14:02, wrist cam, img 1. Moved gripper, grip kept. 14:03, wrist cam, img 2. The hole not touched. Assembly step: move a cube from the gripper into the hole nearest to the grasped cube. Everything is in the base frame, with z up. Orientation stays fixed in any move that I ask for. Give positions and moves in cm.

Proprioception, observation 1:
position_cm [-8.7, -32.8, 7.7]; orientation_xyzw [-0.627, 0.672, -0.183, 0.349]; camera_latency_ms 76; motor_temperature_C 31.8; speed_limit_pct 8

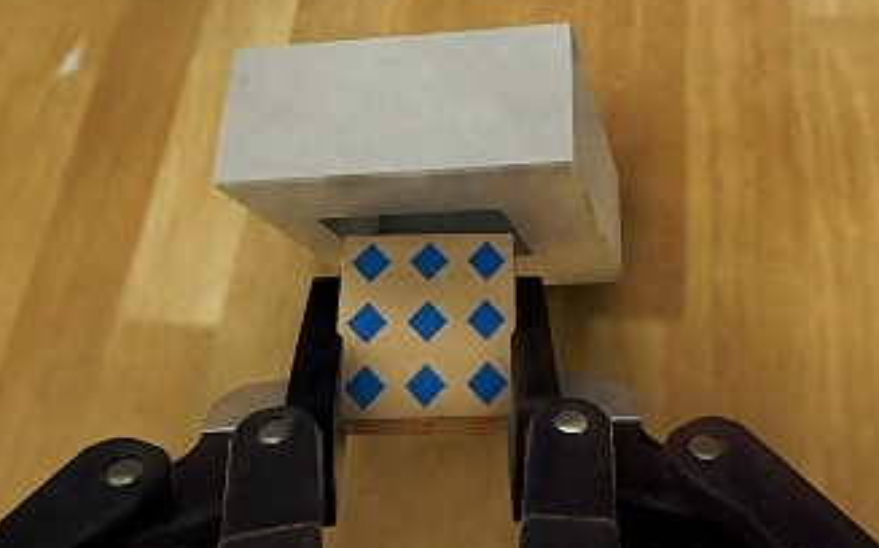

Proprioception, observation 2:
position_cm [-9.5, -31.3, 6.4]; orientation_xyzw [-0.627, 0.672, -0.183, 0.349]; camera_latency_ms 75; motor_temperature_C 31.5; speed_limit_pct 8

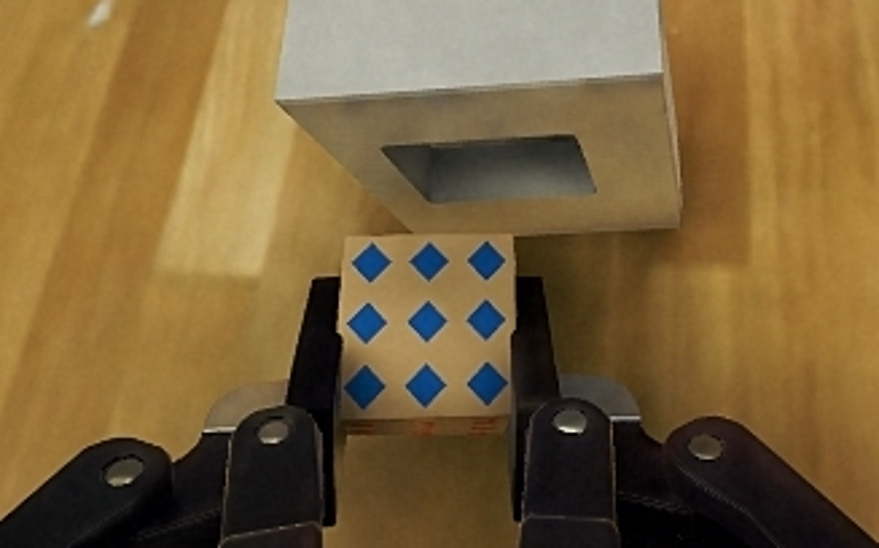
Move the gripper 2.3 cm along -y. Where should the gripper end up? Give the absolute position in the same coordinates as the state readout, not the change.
[-9.5, -33.6, 6.4]
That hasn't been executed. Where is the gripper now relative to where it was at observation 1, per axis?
[-0.8, 1.5, -1.3]
